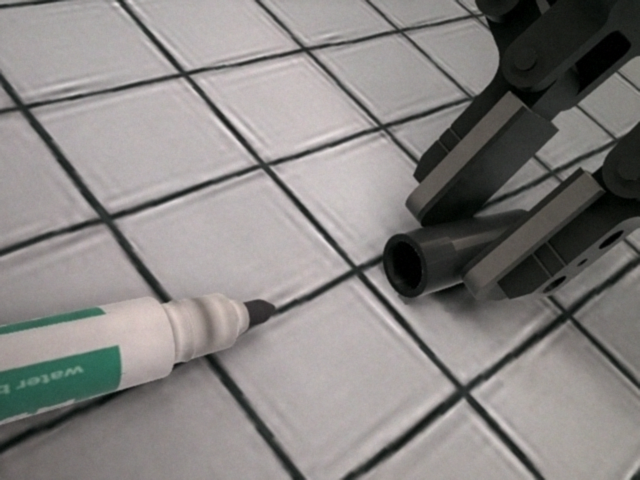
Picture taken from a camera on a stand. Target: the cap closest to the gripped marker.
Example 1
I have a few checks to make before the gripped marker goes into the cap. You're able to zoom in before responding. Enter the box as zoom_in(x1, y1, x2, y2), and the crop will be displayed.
zoom_in(160, 90, 540, 470)
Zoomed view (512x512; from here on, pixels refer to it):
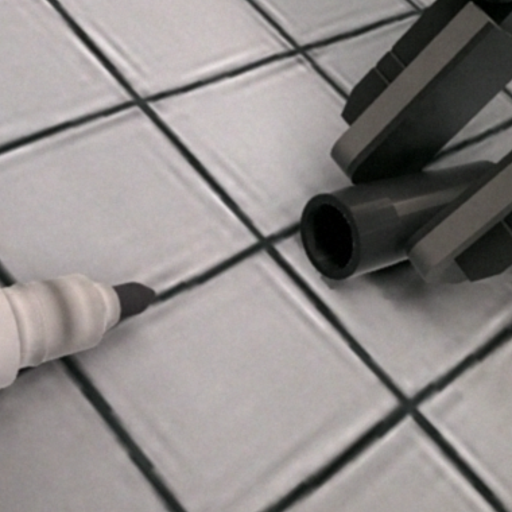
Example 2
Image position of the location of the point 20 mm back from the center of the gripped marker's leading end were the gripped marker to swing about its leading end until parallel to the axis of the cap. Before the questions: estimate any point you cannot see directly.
(32, 327)
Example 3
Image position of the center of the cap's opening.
(328, 237)
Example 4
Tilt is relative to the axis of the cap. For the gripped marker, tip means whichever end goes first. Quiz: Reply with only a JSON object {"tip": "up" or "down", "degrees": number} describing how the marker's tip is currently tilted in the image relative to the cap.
{"tip": "down", "degrees": 2}
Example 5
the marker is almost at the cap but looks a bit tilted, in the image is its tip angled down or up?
its tip is angled down.
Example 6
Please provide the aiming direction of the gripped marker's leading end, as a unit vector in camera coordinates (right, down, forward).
[0.78, -0.14, 0.61]
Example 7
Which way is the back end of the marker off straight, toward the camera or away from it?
Toward the camera, by 3°.
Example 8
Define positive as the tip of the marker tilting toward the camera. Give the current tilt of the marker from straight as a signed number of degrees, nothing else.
-3
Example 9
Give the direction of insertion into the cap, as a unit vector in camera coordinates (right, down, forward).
[0.80, -0.18, 0.57]
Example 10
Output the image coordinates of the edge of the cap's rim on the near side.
(351, 230)
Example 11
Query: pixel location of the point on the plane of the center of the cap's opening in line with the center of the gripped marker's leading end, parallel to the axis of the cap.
(345, 239)
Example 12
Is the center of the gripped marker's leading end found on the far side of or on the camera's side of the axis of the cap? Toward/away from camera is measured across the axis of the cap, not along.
Camera's side
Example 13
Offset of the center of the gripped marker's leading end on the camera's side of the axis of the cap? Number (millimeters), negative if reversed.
4.2
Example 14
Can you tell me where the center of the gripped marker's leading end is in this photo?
(153, 293)
